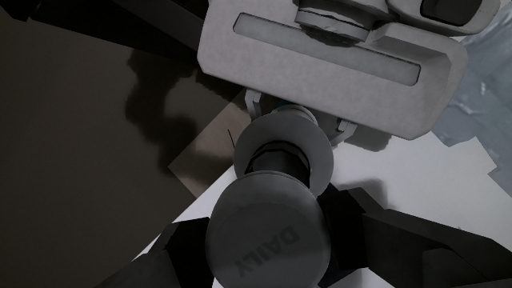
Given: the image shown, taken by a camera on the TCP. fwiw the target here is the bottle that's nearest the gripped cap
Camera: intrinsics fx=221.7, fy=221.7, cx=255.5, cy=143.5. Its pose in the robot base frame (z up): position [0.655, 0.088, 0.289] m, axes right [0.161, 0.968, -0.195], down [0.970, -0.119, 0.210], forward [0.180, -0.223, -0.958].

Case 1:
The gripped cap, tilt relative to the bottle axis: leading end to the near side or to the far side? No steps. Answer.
Far side
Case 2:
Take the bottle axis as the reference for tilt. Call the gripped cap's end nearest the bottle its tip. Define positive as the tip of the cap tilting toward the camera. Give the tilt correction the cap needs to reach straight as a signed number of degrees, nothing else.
4.5
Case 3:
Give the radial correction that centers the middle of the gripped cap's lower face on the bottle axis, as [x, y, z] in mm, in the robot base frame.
[-3.2, 0.4, 0.0]
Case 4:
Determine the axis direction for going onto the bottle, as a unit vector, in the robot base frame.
[0.00, 0.00, -1.00]
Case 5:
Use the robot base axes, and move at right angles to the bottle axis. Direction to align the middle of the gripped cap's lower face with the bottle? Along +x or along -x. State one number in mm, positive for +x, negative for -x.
-3
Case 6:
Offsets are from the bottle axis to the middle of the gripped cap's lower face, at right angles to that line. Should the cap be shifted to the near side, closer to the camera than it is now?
Yes
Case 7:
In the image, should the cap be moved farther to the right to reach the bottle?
No
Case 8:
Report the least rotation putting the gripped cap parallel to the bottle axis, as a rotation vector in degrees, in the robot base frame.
[9, 1, 0]
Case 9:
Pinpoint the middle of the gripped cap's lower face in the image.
(266, 221)
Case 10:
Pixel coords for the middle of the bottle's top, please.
(276, 180)
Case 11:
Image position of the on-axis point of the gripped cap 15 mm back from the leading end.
(267, 246)
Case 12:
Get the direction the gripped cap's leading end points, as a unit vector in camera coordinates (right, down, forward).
[0.04, -0.17, 0.98]
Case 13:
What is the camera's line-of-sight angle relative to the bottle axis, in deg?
22.3°
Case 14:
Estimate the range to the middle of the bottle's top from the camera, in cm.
11.7 cm
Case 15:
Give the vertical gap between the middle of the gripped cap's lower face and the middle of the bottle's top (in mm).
34 mm
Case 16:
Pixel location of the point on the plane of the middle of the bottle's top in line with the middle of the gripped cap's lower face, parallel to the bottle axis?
(276, 186)
